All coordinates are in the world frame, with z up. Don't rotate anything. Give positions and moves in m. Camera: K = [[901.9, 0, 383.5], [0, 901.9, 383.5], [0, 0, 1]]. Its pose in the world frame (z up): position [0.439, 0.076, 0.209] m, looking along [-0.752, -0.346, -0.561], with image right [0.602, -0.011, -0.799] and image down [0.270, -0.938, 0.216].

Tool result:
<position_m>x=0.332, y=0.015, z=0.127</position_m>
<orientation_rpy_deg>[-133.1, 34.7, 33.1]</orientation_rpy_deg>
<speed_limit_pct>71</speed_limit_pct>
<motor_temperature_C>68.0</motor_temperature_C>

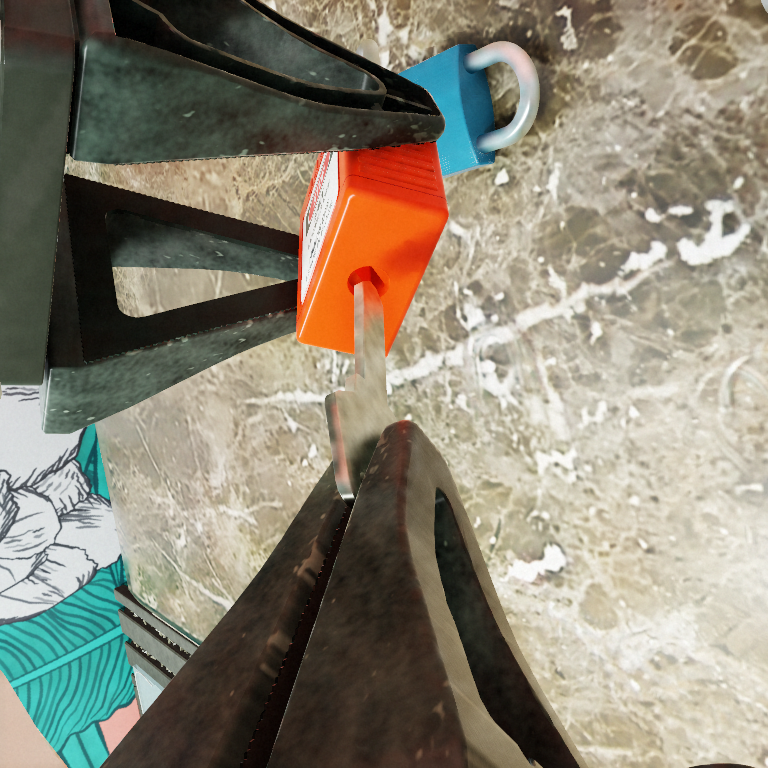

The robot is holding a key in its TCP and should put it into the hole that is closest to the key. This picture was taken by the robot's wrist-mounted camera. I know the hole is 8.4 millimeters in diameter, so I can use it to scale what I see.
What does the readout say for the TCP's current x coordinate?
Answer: 0.332 m
